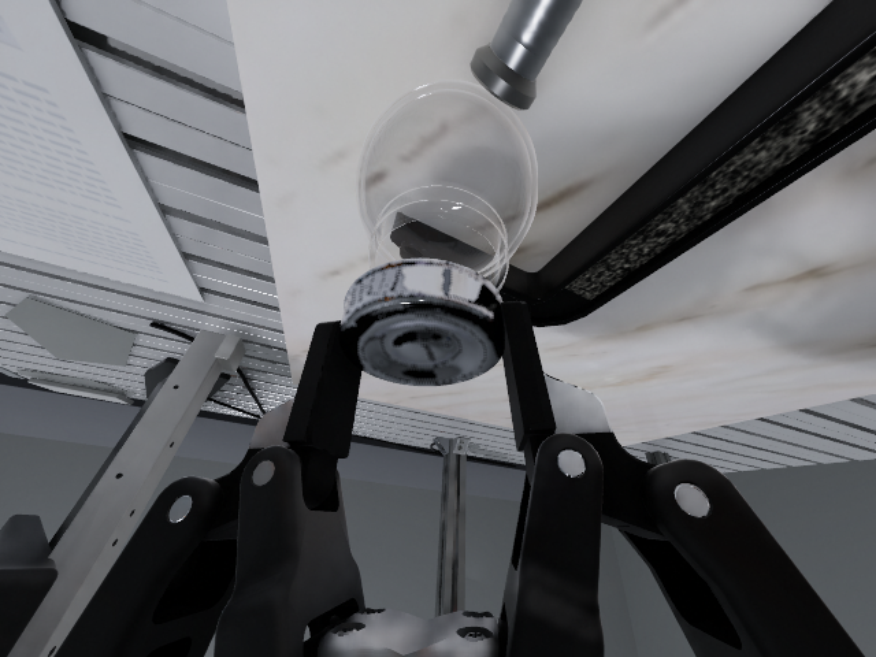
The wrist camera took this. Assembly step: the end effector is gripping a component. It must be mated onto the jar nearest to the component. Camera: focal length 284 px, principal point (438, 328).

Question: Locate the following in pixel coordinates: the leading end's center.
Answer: (424, 318)
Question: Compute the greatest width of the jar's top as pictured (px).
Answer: 141 px
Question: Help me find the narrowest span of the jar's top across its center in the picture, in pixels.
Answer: 103 px
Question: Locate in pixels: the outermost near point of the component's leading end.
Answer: (431, 257)
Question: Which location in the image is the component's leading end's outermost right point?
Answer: (500, 323)
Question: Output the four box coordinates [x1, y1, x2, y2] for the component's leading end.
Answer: [344, 256, 503, 356]
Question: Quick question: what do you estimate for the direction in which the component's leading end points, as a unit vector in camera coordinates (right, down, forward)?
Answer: [0.01, -0.82, 0.58]
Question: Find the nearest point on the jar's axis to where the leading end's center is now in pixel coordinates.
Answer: (433, 305)
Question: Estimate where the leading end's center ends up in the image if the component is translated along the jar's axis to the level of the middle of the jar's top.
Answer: (428, 288)
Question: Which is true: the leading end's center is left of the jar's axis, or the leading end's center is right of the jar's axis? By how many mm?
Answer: left, 2 mm
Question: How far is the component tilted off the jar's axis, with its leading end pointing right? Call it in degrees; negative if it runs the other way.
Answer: -4.1
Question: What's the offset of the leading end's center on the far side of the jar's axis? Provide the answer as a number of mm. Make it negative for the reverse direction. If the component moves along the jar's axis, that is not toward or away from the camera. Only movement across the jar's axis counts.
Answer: +7
